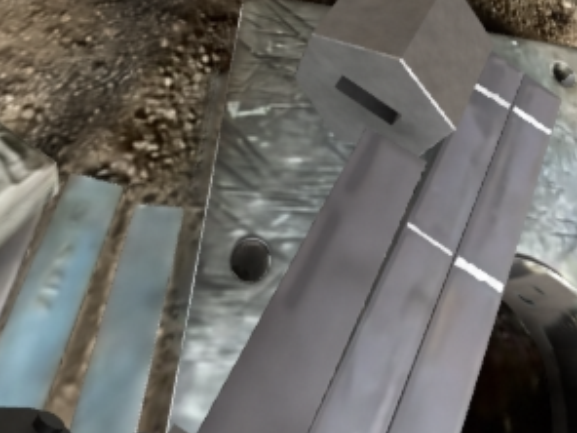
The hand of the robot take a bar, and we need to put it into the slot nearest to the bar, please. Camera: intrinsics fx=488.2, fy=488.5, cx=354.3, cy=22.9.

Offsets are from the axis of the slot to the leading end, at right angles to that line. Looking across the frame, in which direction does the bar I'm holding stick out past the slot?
To the right.

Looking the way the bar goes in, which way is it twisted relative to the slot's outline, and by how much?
Counterclockwise, 6.9°

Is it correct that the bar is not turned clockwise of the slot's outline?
Yes
